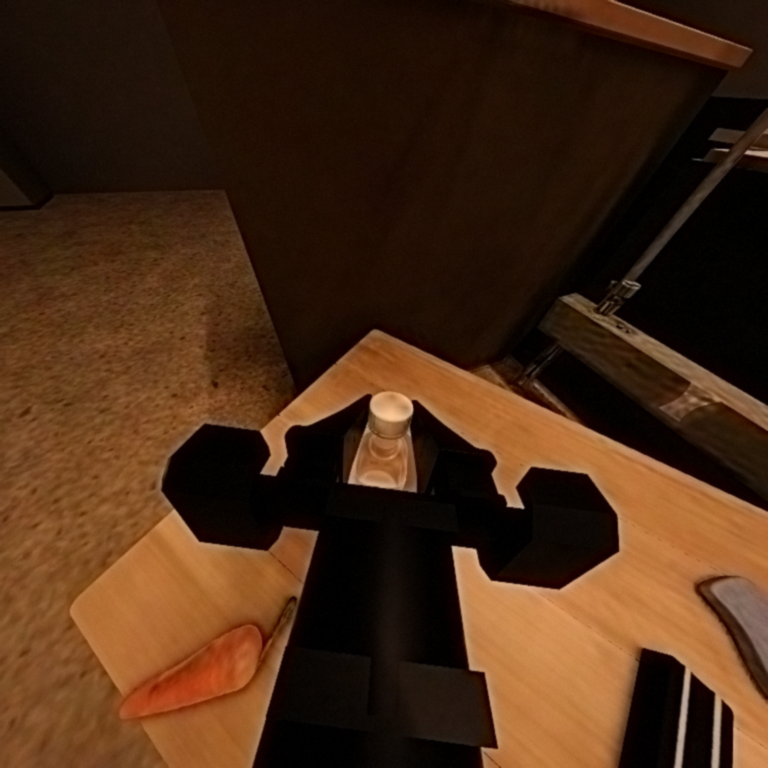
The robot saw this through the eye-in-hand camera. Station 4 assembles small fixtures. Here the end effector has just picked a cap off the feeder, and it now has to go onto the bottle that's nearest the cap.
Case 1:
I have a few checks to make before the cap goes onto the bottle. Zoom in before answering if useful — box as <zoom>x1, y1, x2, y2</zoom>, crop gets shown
<zoom>340, 380, 440, 480</zoom>
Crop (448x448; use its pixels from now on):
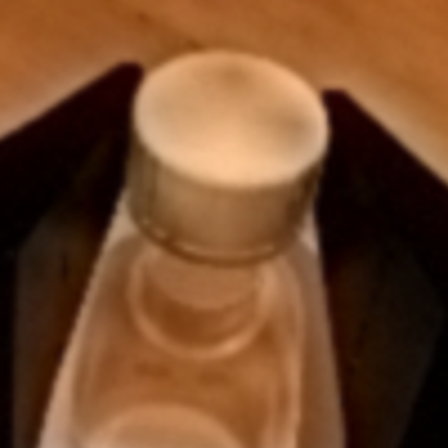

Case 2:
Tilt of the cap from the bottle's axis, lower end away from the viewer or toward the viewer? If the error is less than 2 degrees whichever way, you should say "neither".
toward

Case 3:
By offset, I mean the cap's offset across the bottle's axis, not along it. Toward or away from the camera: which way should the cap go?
Away from the camera

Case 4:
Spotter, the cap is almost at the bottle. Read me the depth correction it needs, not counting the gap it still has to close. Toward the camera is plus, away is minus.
-5 mm
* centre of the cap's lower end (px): (217, 194)
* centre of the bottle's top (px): (206, 248)
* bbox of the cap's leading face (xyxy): [123, 128, 311, 269]
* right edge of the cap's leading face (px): (311, 210)
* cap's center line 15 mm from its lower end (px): (228, 130)
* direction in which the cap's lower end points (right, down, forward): [-0.10, 0.79, 0.60]
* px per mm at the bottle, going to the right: 5.1
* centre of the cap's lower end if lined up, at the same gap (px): (219, 170)
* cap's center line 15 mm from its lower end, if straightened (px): (225, 148)
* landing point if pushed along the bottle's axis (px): (204, 270)
